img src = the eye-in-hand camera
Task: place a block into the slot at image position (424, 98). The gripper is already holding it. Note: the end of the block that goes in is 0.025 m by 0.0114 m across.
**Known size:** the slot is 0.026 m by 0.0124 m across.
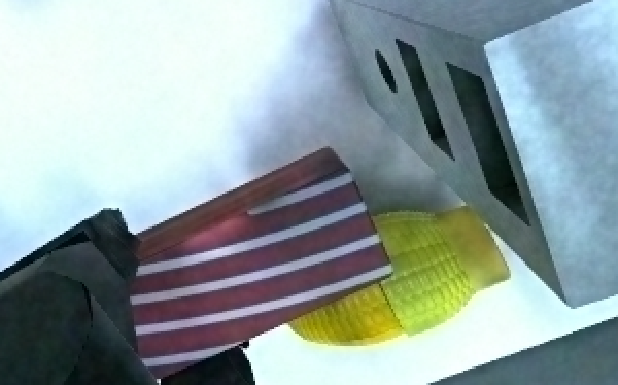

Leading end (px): (363, 207)
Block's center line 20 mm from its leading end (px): (270, 249)
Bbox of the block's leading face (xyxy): [330, 143, 397, 275]
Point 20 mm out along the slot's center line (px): (334, 132)
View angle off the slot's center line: 76.2°
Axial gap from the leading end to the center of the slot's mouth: 21.1 mm
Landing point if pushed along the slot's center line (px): (468, 168)
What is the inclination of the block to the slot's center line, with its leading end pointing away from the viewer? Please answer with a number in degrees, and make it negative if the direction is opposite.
3.0
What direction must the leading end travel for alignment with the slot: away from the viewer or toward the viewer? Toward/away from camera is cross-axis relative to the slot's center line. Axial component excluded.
Away
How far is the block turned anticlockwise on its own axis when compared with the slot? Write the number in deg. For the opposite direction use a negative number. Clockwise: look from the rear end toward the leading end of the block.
-1.3
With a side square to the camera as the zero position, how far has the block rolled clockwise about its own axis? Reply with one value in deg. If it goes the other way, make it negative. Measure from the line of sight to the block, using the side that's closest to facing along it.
32.7
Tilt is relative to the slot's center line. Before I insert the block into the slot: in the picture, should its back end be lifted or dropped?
Lifted
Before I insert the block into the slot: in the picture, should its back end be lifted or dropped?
Lifted
